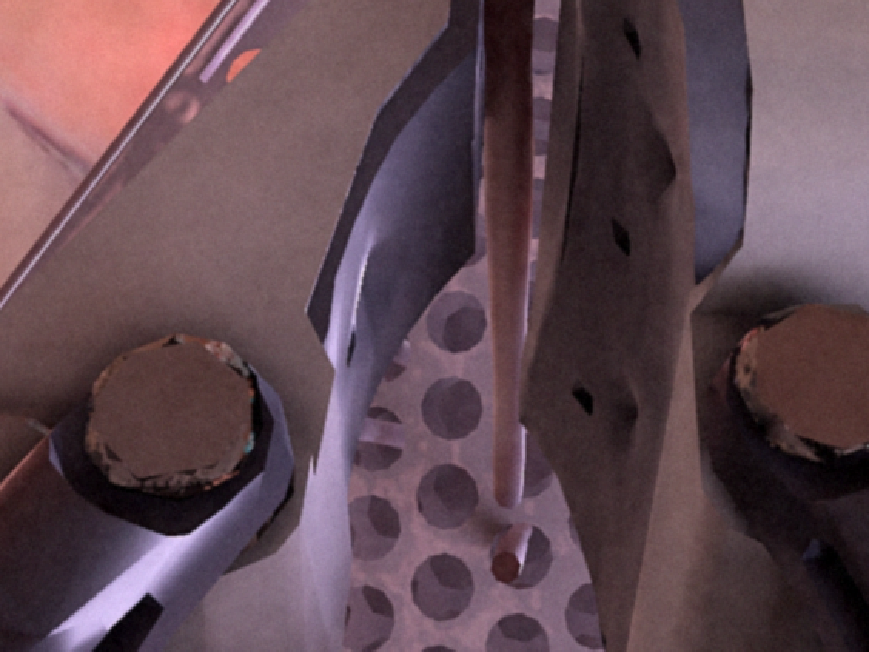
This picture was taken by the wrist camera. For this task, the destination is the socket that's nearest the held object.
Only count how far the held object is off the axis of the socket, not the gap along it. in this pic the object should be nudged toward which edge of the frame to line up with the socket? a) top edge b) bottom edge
a

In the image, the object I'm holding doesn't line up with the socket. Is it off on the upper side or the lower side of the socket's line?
lower

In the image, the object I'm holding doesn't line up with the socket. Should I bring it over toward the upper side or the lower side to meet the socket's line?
upper

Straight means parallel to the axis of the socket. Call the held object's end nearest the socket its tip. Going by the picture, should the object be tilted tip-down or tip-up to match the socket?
tip-up

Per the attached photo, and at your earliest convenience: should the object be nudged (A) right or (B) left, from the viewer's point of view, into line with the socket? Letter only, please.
A

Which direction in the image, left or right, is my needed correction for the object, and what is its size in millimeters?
Right, 1.7 mm
